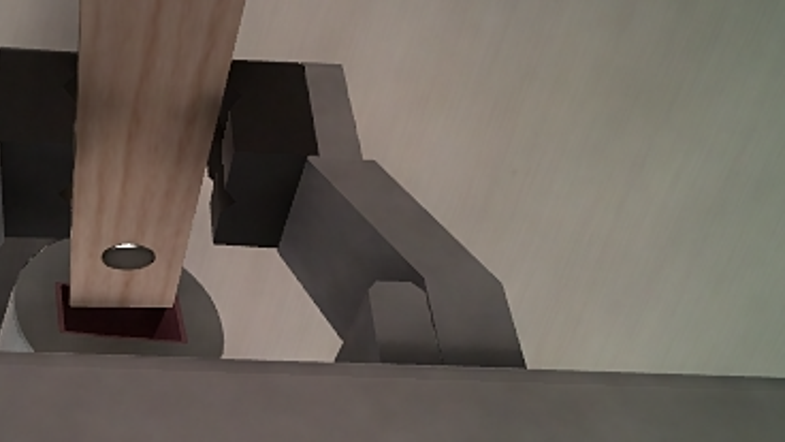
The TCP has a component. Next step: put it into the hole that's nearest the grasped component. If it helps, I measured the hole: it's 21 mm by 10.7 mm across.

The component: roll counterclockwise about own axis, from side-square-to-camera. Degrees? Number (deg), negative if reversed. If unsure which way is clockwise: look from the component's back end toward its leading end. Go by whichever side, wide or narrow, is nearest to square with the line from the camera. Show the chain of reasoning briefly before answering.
Across its leading end, its midline runs from (69, 287) to (171, 289)
Square to the camera, that would run from (70, 282) to (171, 294)
So it's rolled about 7° counterclockwise
Final answer: 7

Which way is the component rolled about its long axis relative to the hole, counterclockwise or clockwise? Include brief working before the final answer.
Across its leading end, its midline runs from (69, 287) to (171, 289)
Matched to the hole, that would run from (69, 290) to (171, 286)
So it's rolled about 3° clockwise
Final answer: clockwise

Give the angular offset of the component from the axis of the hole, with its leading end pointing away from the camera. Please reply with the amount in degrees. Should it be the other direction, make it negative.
19

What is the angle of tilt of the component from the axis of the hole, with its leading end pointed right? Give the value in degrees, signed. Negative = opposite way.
7

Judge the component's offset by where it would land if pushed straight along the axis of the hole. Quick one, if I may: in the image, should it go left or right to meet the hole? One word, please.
right

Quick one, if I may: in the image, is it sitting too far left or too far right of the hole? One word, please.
left

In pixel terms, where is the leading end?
(121, 288)

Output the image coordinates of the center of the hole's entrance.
(121, 312)

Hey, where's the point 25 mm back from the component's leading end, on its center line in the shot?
(130, 211)

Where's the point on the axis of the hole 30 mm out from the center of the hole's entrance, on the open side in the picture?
(173, 187)

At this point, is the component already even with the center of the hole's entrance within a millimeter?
no

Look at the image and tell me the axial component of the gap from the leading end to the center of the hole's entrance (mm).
5.9

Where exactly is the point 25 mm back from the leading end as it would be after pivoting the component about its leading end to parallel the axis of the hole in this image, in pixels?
(164, 181)

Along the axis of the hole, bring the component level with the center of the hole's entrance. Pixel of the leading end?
(111, 310)

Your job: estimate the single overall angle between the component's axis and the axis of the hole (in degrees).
20
